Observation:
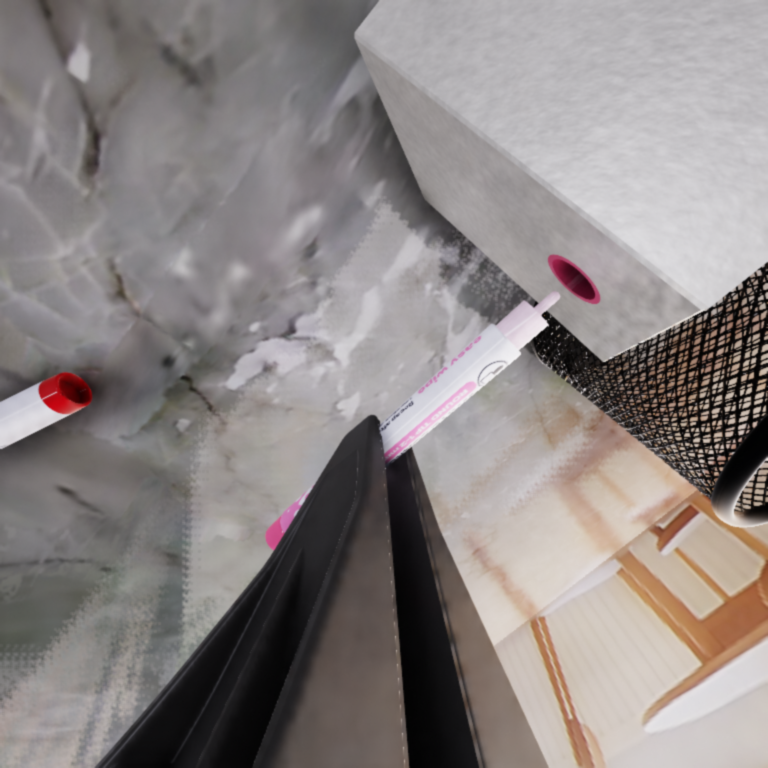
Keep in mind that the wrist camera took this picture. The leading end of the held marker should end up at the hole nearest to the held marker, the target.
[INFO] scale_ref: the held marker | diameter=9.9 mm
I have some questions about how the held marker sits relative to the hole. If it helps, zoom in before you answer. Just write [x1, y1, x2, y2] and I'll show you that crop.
[450, 220, 660, 430]
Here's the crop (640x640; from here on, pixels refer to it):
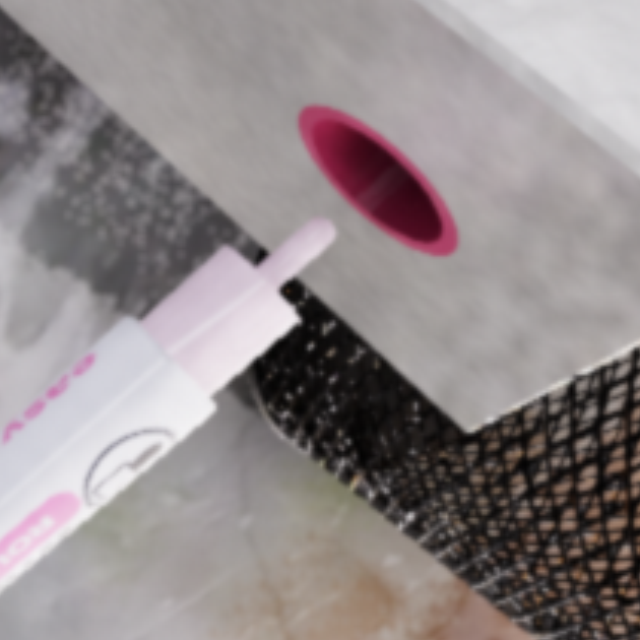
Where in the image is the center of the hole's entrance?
[375, 181]
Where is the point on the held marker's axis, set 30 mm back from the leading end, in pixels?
[19, 493]
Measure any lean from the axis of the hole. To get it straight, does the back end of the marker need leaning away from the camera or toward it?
Toward the camera
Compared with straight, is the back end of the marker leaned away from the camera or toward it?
Away from the camera
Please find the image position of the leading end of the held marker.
[331, 221]
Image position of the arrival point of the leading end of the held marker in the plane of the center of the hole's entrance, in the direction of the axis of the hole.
[367, 189]
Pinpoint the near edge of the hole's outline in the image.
[398, 160]
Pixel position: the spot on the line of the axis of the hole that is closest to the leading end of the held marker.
[337, 215]
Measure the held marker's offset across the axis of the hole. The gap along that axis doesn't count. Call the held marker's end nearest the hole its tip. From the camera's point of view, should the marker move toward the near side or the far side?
Toward the near side.
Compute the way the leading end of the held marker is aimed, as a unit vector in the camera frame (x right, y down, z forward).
[0.68, -0.65, -0.32]
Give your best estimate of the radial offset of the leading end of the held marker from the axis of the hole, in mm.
2.1 mm
